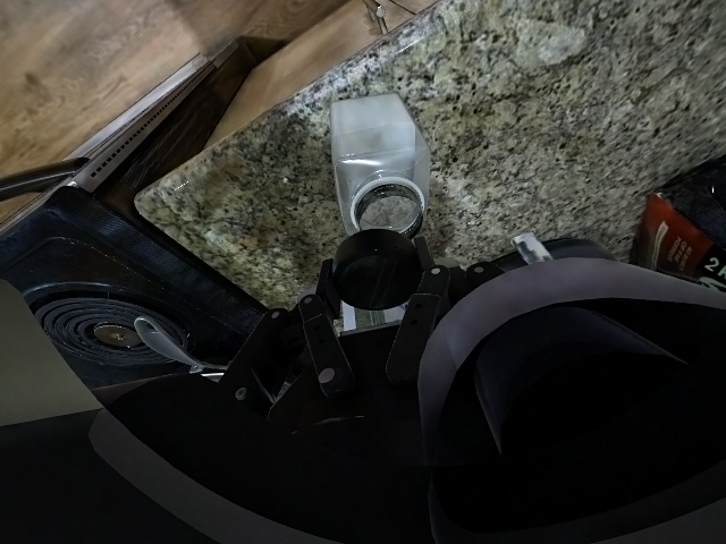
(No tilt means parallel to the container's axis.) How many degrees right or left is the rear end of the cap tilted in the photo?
3° left.
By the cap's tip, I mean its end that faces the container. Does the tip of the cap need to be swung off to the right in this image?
No.
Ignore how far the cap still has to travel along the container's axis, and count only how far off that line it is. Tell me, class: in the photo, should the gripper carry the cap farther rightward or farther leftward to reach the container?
It should carry it farther rightward.
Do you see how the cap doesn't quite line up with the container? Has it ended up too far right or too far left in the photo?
It's ended up too far left.
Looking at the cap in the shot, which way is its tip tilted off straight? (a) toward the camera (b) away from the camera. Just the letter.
b
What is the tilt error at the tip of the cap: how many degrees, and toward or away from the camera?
3° away from the camera
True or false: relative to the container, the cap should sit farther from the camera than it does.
False
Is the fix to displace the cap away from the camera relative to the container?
No
